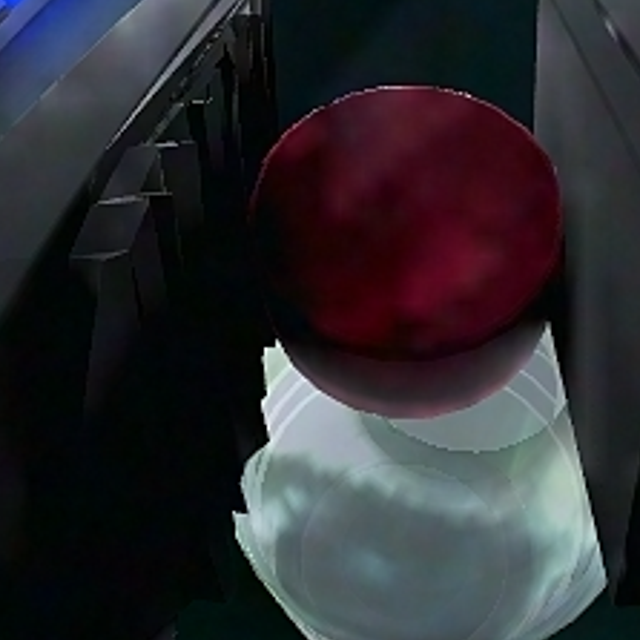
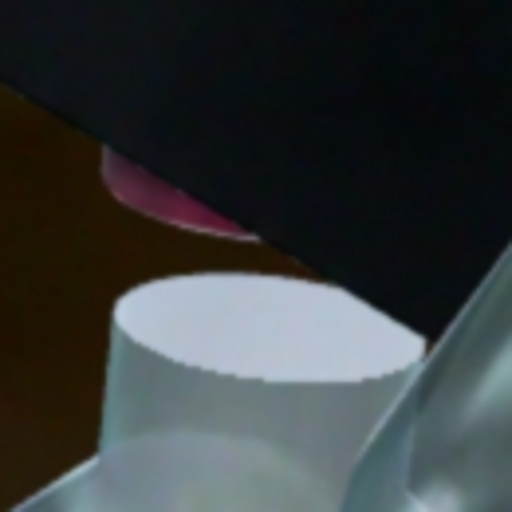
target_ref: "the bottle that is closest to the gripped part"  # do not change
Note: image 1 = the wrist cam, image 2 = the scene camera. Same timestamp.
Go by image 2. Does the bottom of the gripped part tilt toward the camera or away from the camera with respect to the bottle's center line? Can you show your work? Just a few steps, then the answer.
If it were straight, the gripped part would be seen about 72° from end-on
It's seen about 76° from end-on
Its top leans 76 - 72 = 4° away from the camera, so its bottom points toward the camera
Answer: toward
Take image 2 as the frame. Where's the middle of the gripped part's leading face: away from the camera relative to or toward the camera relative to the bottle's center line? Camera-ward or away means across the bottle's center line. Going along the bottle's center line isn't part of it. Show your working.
Image 2: bottom at (277, 202), bottle at (270, 326)
Image 1: bottom at (409, 288), bottle at (468, 341)
Let g be the gap along the axis, d the offset away from image 2's camera, and s the offset to the right in image 2
s ≈ -0.5 mm
In image 2 it looks 8.8 mm out along the axis: 0.94 g + 0.33 d = 8.8
In image 1 it looks -6.3 mm across the axis (right is positive): -0.99 d + 0.13 s = -6.3
Solving: g = 7.2 mm, d = 6.3 mm
Answer: away
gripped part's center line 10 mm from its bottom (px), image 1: (407, 231)
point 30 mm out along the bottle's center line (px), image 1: (516, 165)
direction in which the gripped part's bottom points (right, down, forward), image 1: [-0.05, 0.57, 0.82]
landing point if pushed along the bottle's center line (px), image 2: (266, 296)
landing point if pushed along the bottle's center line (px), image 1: (405, 321)
